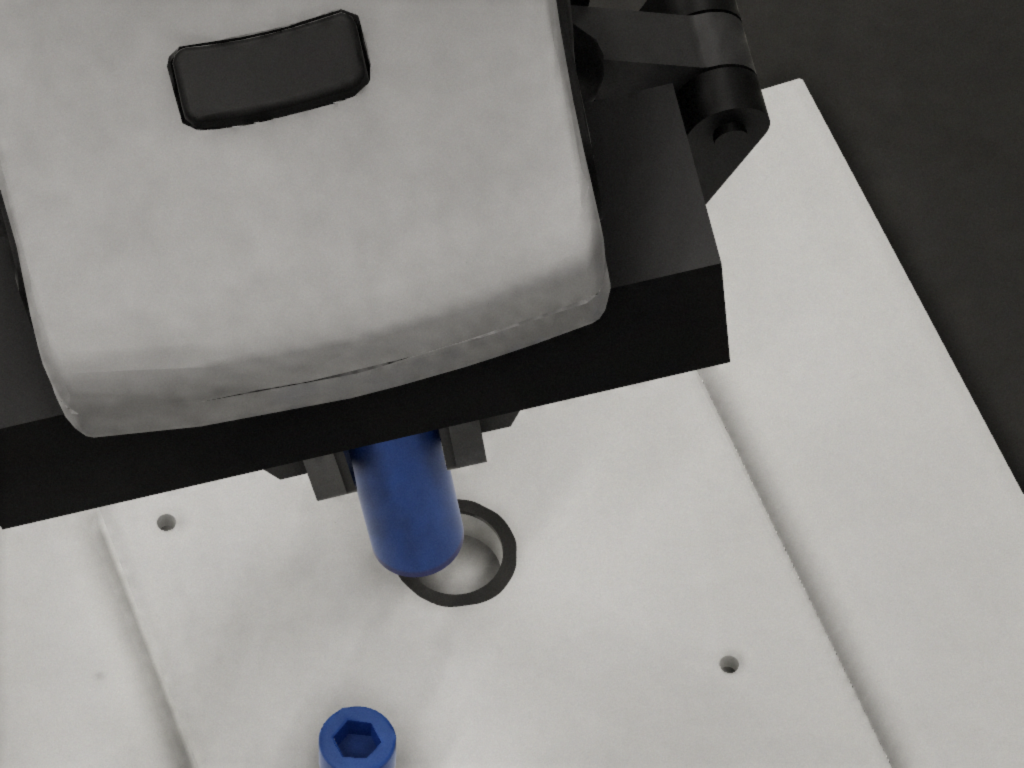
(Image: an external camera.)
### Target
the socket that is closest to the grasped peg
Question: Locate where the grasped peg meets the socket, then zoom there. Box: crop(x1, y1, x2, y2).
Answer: crop(240, 410, 560, 730)
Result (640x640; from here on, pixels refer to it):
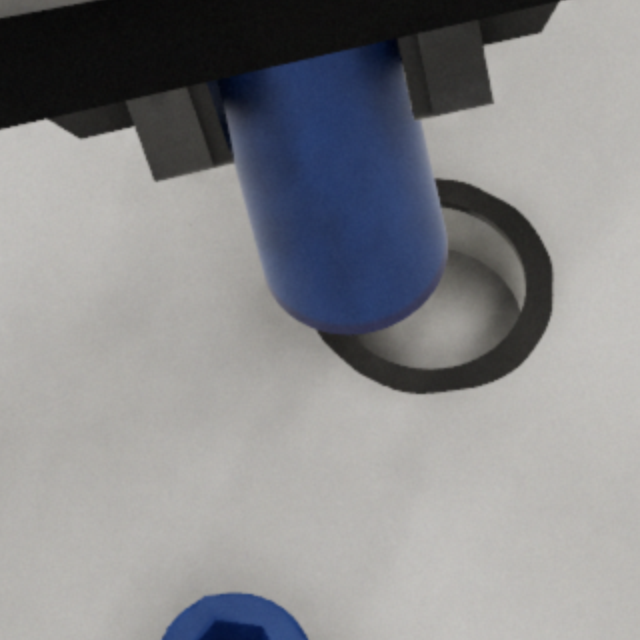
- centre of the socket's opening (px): [428, 284]
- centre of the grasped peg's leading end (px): [355, 254]
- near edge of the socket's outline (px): [426, 369]
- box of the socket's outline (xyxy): [331, 200, 526, 369]
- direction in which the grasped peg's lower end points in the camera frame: [0.10, 0.52, 0.85]
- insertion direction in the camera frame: [-0.03, 0.54, 0.84]
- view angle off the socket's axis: 30°
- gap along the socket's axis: 15.5 mm
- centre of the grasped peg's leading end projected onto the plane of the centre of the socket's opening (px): [353, 343]
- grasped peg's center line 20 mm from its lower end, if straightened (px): [358, 135]

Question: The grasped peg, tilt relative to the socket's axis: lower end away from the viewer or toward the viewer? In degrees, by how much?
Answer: away, 1°

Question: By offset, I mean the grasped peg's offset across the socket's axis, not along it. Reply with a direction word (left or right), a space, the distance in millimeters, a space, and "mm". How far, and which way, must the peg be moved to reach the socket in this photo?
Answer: right 6.5 mm

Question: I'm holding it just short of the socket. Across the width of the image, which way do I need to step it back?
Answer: To the right.

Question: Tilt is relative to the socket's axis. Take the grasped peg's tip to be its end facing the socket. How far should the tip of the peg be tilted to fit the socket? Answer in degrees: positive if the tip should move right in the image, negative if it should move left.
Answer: -7°

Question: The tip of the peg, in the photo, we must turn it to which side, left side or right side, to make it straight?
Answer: left

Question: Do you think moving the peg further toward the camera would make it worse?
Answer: Yes

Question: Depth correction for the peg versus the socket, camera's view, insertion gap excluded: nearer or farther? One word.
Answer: farther
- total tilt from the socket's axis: 8°
